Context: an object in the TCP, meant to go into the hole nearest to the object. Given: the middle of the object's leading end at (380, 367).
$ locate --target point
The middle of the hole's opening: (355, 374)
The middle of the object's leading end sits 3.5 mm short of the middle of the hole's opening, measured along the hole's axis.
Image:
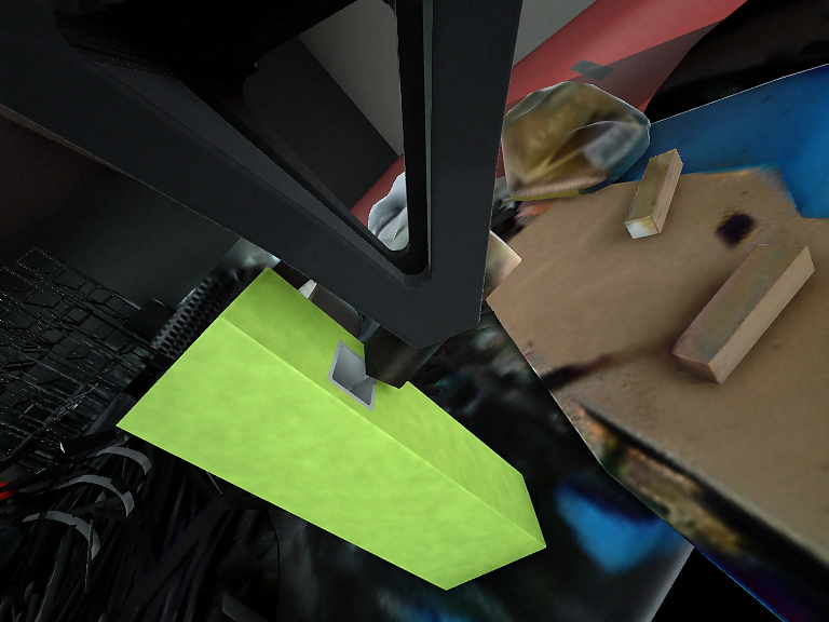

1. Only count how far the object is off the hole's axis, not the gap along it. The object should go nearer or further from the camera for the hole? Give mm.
Nearer, 5 mm.
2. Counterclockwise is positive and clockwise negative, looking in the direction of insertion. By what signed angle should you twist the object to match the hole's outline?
-9°
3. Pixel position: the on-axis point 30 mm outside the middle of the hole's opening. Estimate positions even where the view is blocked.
(456, 295)
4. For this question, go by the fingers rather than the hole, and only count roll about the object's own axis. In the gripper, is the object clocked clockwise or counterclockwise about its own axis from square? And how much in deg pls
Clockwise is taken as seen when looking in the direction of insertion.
8 degrees counterclockwise
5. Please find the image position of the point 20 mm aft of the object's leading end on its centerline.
(432, 308)
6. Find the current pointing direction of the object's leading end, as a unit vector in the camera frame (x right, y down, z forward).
[-0.61, 0.71, 0.35]
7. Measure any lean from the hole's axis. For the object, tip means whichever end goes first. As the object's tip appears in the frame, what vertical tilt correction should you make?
Tip tilted up
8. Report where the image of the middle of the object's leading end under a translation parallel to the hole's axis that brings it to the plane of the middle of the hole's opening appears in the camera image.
(370, 374)
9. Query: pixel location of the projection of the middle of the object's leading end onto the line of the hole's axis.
(365, 366)
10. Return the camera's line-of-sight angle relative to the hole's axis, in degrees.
57
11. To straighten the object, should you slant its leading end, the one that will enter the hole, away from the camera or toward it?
toward
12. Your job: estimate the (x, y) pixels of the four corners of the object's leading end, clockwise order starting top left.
(362, 344), (394, 359), (400, 390), (364, 375)
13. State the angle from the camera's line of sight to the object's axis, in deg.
58
